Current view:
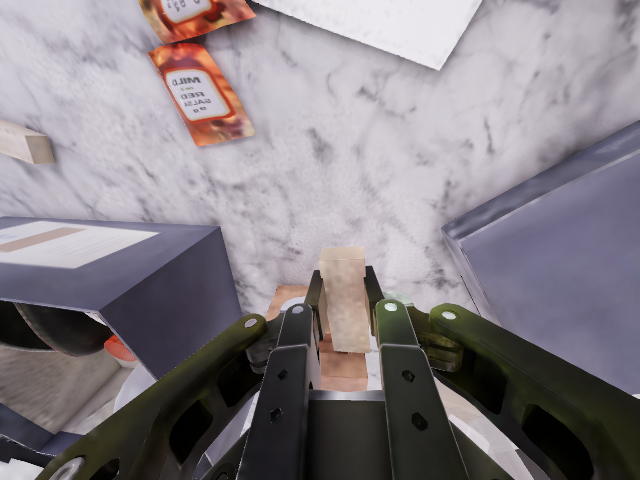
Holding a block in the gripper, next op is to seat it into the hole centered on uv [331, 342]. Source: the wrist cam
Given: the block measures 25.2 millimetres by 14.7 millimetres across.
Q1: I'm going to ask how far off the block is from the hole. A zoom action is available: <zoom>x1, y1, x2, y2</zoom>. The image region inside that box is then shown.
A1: <zoom>260, 230, 500, 470</zoom>
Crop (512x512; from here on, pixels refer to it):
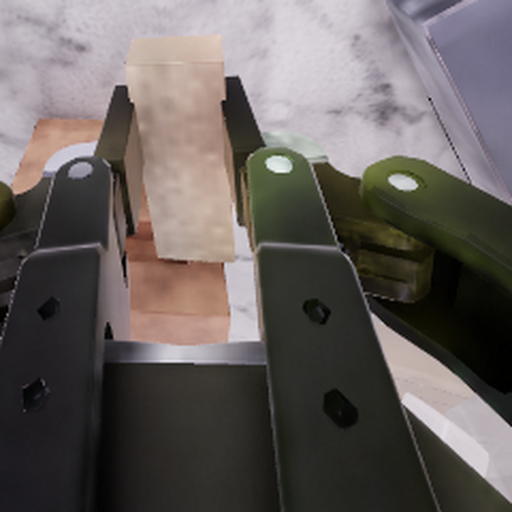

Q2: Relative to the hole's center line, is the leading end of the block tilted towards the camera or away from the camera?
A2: Towards

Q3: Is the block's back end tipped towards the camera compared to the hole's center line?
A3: No

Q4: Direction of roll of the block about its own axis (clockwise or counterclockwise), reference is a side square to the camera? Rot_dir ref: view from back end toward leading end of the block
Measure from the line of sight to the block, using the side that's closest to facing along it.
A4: Clockwise

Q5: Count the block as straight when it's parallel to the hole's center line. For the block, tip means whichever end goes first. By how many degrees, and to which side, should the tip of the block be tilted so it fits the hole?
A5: 6.6° to the left

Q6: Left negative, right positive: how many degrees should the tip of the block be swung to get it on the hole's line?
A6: -6.6°

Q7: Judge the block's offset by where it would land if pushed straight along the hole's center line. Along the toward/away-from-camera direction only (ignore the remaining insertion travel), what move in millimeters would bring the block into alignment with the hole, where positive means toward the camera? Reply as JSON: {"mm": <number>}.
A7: {"mm": -14.1}

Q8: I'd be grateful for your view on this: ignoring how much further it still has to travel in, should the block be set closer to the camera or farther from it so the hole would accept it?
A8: farther

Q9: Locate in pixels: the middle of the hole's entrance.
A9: (152, 241)

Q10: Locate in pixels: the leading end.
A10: (196, 240)

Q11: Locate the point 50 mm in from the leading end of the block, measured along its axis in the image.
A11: (183, 124)

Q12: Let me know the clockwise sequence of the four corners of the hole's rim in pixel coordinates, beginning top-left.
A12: (119, 219), (187, 222), (189, 264), (115, 260)

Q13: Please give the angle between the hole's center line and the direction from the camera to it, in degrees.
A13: 34.5 degrees

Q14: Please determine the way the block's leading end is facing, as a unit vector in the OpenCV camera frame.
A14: [0.15, 0.90, 0.41]

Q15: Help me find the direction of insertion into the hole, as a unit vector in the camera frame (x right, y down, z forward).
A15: [0.04, 0.89, 0.45]

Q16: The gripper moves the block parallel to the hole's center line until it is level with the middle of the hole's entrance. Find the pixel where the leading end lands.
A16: (193, 280)
